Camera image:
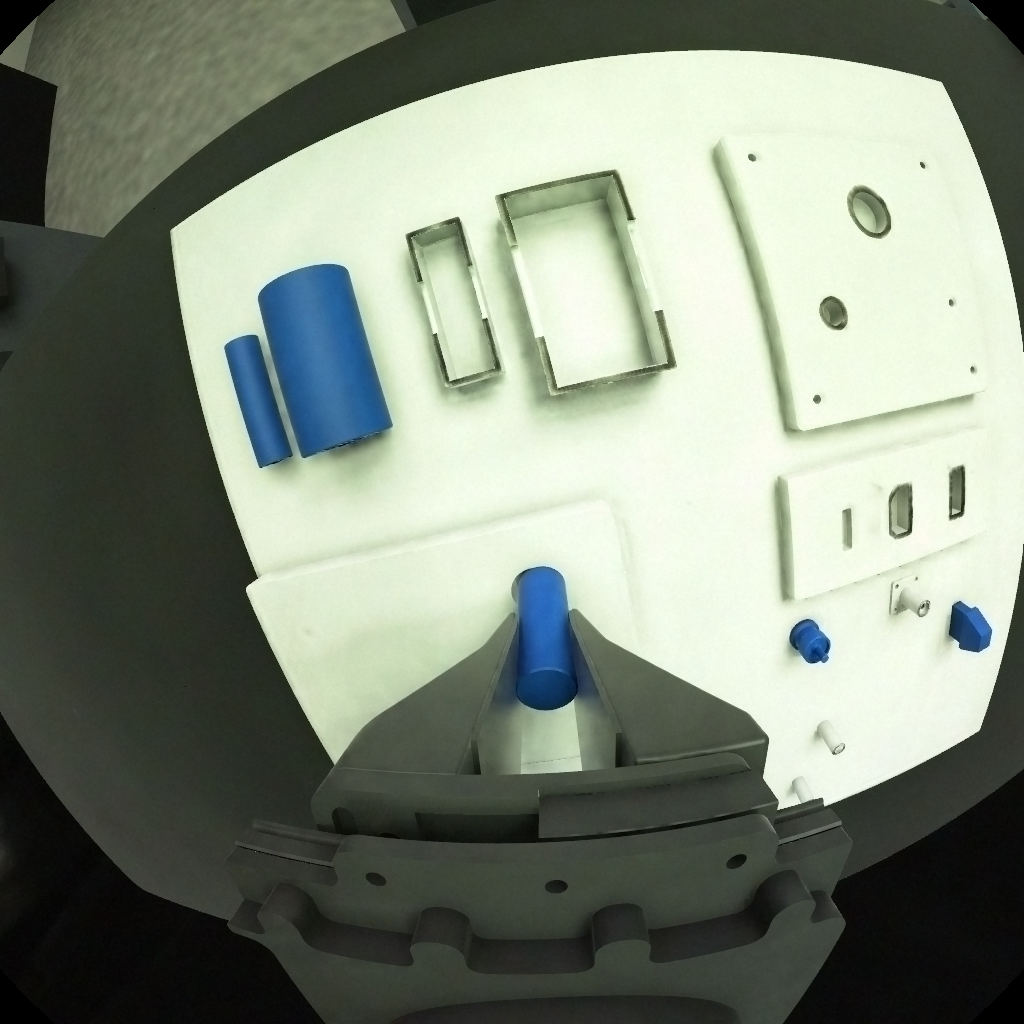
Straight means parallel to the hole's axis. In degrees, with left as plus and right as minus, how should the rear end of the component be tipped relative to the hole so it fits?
+4.1°

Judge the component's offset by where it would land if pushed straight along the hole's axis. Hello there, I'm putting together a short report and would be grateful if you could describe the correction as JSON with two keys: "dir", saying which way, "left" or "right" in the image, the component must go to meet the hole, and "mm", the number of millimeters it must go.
{"dir": "left", "mm": 1.7}

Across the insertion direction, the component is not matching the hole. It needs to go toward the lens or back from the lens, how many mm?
Back from the lens, 4.3 mm.

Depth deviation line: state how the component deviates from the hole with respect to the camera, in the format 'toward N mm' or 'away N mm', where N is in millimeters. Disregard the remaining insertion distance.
toward 4.3 mm

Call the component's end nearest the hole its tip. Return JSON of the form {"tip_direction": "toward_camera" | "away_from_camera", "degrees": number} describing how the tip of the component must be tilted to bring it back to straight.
{"tip_direction": "away_from_camera", "degrees": 8.0}

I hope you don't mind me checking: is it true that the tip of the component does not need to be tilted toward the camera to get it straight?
Yes

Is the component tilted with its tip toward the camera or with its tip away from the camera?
It's tilted 8.0° with its tip toward the camera.
